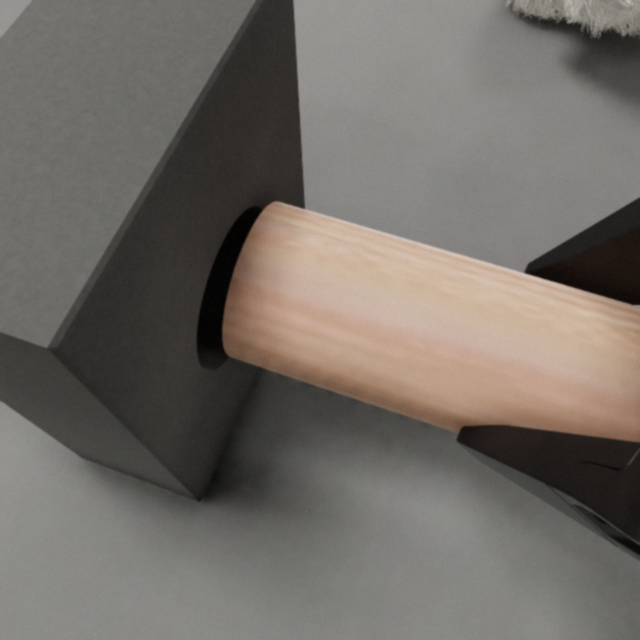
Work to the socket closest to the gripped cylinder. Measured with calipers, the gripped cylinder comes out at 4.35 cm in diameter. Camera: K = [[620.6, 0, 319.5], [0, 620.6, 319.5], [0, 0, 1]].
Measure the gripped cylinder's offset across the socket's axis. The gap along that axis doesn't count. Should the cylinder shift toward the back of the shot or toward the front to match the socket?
Toward the front

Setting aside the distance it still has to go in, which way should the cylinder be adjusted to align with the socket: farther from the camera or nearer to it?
Nearer

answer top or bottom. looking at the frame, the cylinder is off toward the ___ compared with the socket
top

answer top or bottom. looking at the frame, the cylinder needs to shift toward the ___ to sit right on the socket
bottom

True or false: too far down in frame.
False
